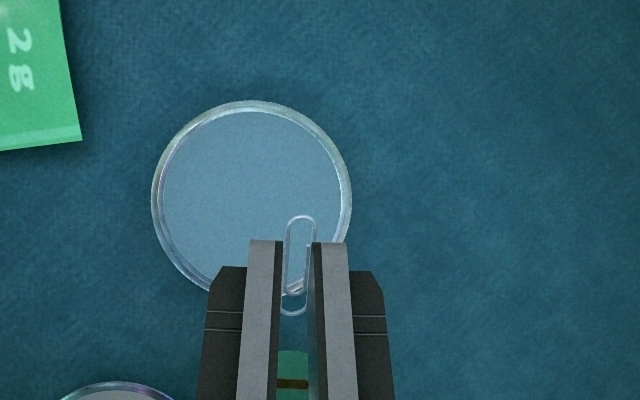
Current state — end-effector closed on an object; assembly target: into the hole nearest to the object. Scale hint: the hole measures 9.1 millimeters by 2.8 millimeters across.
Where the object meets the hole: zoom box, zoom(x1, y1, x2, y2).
zoom(150, 140, 410, 400)
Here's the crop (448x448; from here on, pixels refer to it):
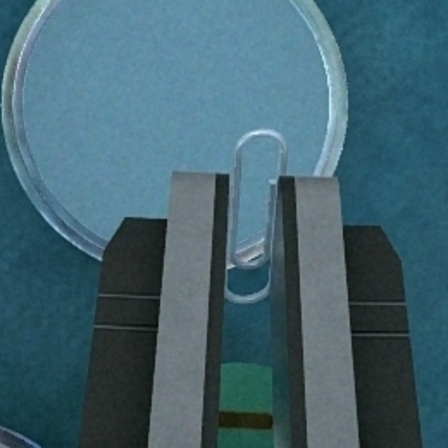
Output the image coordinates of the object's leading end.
(246, 302)
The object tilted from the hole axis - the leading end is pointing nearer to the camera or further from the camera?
Further
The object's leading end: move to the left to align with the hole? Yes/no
No
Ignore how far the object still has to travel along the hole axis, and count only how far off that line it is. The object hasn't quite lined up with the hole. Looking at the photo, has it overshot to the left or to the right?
It has overshot to the left.
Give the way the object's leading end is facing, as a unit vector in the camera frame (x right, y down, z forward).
[-0.07, 0.80, 0.60]
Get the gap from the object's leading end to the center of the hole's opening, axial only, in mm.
28
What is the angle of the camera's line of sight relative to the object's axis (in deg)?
45
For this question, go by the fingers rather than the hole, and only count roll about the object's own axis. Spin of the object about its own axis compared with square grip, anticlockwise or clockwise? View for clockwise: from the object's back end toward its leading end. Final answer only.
Anticlockwise
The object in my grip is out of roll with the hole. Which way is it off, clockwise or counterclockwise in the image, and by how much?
Counterclockwise, by 10°.
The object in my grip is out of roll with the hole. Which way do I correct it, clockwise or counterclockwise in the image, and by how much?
Clockwise, by 10°.
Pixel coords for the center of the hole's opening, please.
(241, 420)
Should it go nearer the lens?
No
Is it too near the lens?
Yes
